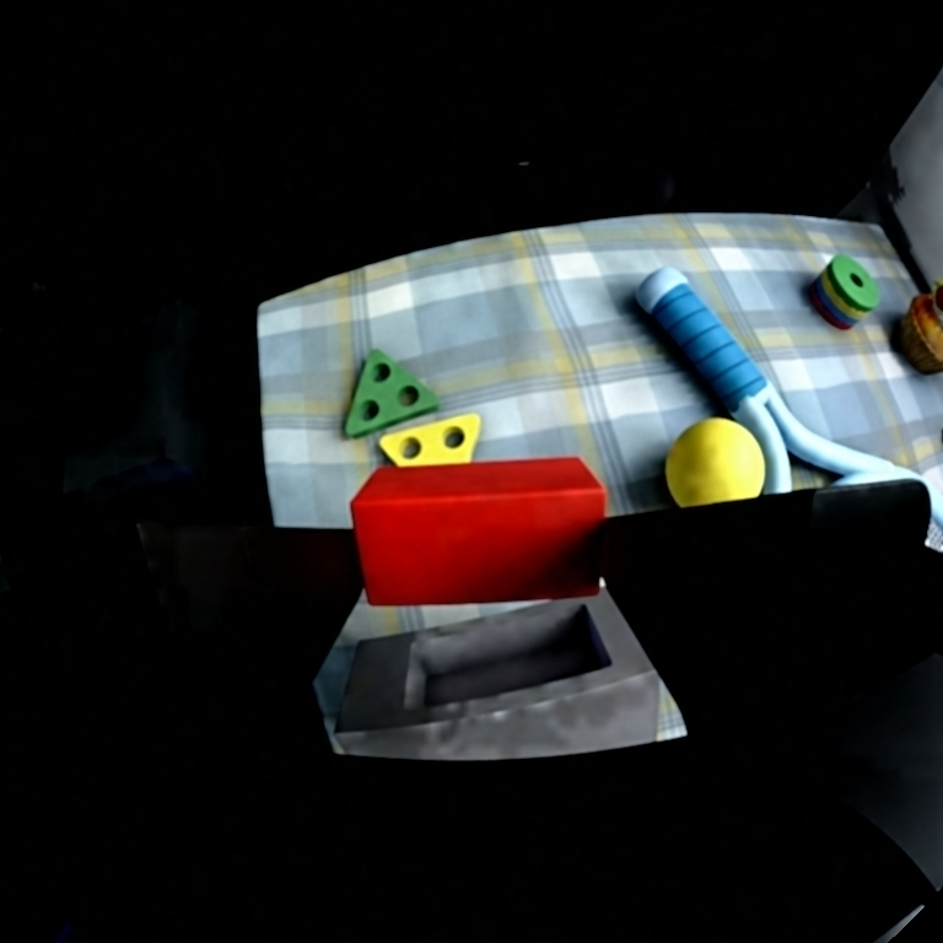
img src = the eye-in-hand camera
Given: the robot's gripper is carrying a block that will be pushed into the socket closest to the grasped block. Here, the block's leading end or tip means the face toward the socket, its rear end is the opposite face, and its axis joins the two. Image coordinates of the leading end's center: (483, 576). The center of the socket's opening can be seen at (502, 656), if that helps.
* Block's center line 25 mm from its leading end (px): (478, 492)
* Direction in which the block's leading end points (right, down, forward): [0.06, 0.95, 0.29]
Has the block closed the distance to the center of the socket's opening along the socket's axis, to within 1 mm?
No
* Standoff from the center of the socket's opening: 34.1 mm
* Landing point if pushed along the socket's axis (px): (507, 663)
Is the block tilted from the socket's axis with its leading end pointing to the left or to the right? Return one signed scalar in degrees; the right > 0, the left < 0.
-10
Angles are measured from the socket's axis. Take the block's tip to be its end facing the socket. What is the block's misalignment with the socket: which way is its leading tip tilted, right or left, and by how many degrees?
Left, 10 degrees
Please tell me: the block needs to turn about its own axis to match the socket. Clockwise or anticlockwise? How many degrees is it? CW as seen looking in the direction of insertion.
Anticlockwise, 3 degrees
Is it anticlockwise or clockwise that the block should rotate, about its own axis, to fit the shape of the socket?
Anticlockwise
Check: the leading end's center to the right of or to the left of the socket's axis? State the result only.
Right
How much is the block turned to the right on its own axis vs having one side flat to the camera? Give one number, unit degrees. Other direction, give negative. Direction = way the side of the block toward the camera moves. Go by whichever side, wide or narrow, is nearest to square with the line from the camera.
-1
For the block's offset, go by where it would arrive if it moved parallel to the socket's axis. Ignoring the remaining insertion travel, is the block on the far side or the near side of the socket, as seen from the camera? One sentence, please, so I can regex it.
It is on the near side.
